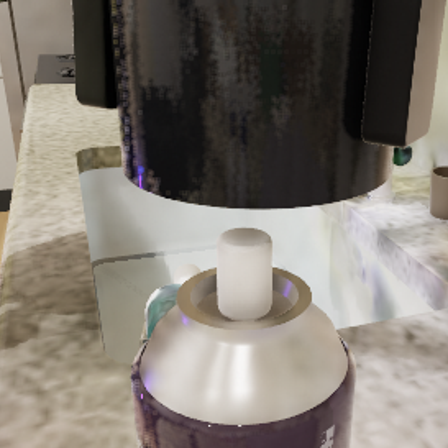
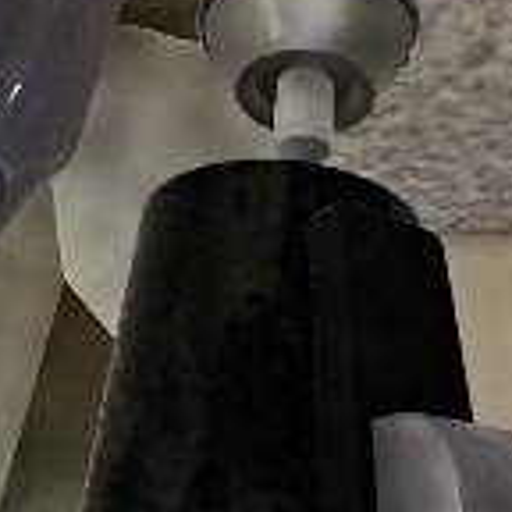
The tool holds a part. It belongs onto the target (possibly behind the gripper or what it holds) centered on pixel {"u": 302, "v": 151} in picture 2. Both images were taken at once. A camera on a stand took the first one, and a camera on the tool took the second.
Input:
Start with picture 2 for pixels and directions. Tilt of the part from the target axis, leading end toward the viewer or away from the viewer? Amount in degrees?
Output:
0 degrees
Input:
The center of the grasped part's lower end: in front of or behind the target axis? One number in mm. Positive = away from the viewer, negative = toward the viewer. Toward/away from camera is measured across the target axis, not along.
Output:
2.6
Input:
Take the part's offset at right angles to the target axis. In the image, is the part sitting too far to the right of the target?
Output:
No
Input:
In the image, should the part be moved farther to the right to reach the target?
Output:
Yes
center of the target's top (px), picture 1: [244, 236]
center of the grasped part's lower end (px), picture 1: [259, 162]
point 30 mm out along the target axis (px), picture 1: [243, 93]
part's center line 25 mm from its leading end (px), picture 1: [259, 29]
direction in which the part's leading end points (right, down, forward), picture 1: [-0.03, 0.92, 0.40]
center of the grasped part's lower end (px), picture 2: [280, 238]
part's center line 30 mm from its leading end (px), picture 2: [269, 423]
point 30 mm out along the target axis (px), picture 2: [296, 304]
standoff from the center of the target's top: 17.1 mm
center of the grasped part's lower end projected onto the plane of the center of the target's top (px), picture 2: [285, 158]
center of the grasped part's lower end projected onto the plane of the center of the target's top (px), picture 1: [259, 241]
